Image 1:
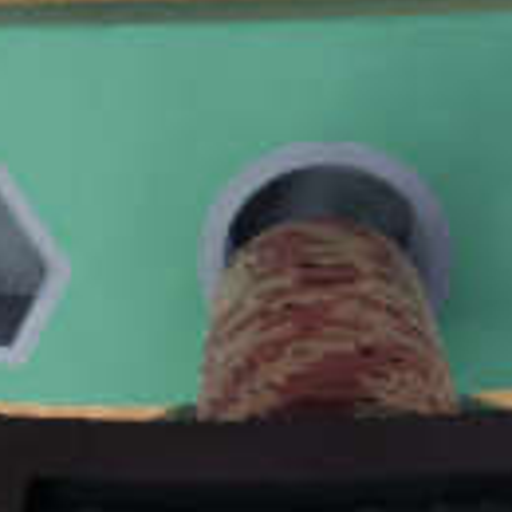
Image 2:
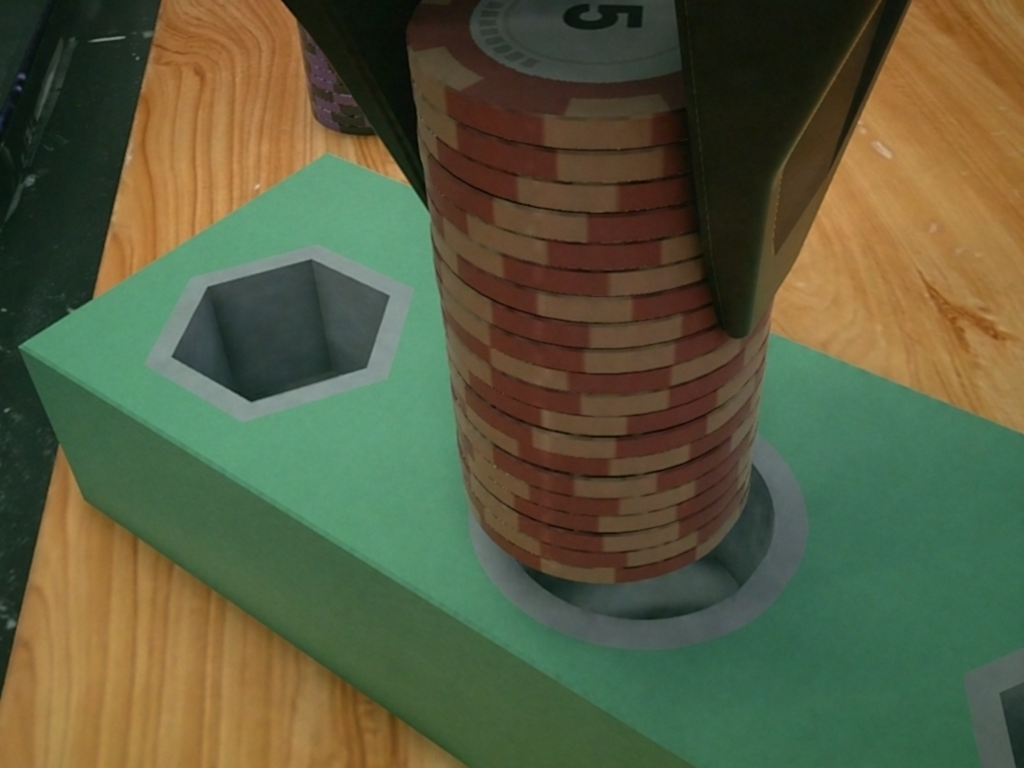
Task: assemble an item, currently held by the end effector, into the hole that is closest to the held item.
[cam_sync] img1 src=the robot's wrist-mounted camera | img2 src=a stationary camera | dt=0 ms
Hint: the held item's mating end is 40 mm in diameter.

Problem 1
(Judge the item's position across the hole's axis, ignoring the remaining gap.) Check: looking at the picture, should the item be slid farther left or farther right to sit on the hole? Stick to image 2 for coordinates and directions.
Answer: Farther right
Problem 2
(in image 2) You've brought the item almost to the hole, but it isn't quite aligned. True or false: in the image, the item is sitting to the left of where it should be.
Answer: True
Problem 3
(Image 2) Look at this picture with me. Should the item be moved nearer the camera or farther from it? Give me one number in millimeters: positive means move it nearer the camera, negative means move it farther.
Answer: -4 mm
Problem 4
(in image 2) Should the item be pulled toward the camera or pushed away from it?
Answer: pushed
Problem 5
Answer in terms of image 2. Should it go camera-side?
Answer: No.
